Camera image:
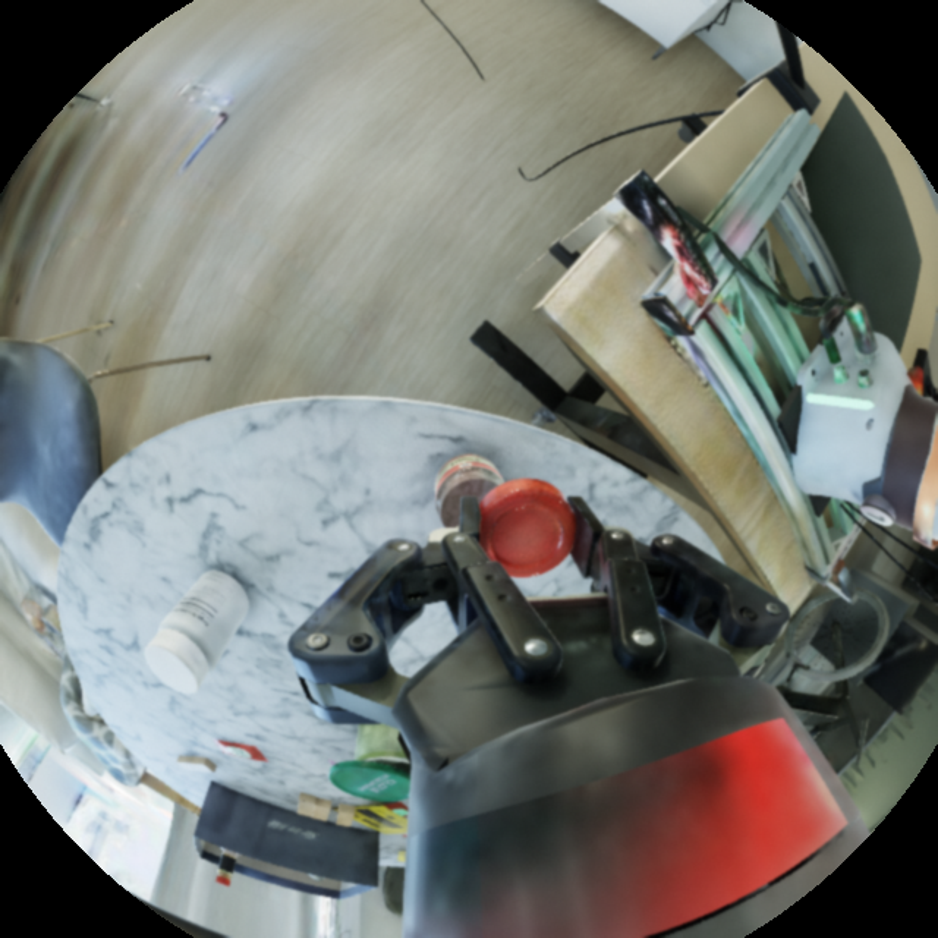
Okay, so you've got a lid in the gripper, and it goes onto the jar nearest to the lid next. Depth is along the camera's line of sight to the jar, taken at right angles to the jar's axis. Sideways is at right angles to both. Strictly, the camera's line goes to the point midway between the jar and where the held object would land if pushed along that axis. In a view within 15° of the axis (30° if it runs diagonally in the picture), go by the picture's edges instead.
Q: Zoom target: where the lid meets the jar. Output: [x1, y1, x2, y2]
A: [410, 410, 610, 610]
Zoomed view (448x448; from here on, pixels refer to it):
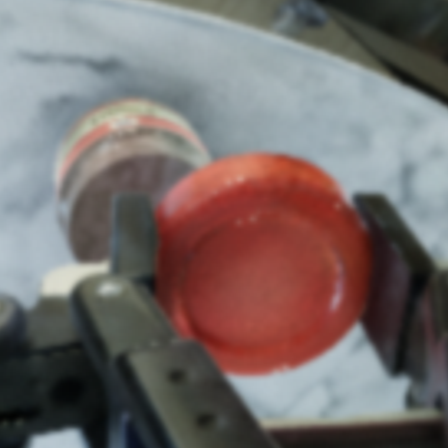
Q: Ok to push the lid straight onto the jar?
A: Not yet. Swing the lid's rear end 8° to the right and 3° toward the viewer, pivoting on its leading end. Shift the lid 0.0195 m to the left and 0.0060 m away from the viewer. Then push it straight on.
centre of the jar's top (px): (147, 229)
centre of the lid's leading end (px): (254, 252)
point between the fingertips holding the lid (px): (246, 232)
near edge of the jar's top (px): (115, 160)
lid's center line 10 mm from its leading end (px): (260, 279)
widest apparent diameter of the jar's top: 158 px
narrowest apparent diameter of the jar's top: 143 px
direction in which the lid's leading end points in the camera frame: [0.00, -0.38, 0.92]
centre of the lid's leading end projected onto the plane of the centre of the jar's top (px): (210, 177)
